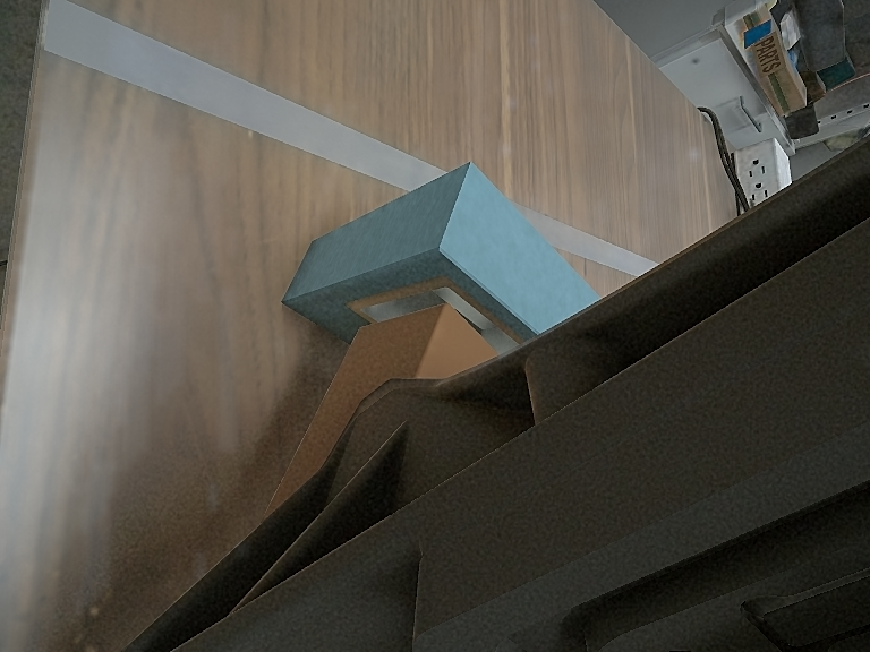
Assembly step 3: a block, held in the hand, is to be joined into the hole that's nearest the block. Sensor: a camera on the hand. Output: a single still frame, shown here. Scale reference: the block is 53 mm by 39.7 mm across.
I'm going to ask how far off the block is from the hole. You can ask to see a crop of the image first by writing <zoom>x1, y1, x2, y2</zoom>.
<zoom>290, 100, 680, 490</zoom>
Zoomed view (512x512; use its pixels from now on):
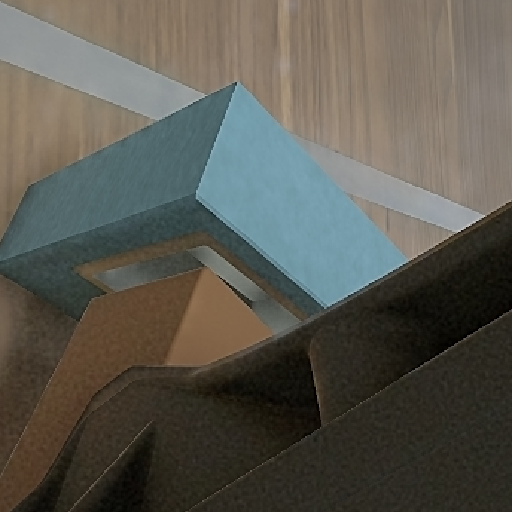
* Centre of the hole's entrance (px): (221, 318)
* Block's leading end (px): (214, 345)
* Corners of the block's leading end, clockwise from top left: (91, 296), (207, 262), (337, 395), (219, 405)
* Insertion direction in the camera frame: [0.30, -0.86, 0.41]
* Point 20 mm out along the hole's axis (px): (199, 388)
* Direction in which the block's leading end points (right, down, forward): [0.32, -0.78, 0.54]
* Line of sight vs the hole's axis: 67°
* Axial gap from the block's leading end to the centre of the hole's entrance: 10.0 mm
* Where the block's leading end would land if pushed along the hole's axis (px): (225, 310)
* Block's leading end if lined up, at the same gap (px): (210, 352)
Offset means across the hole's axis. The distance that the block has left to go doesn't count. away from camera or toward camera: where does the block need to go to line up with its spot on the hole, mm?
away from camera, 5.7 mm
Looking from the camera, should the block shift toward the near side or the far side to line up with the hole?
Far side
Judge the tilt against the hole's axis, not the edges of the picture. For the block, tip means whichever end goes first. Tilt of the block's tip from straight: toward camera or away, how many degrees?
Away, 8°
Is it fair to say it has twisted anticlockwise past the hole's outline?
No
